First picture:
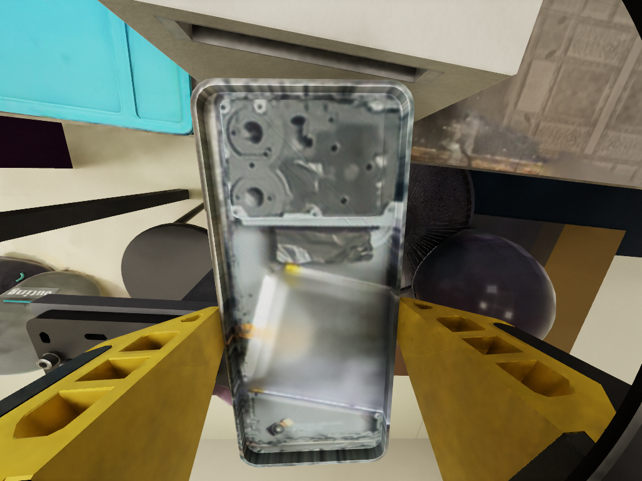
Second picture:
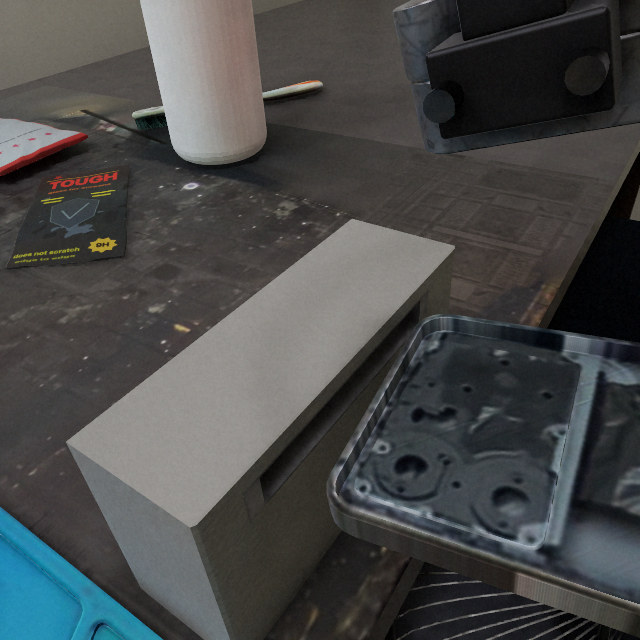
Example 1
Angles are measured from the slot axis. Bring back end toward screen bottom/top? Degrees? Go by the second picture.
Toward screen bottom, 10°

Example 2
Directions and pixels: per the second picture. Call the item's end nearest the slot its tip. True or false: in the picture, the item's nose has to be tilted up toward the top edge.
True

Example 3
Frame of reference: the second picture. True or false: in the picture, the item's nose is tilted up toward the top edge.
False
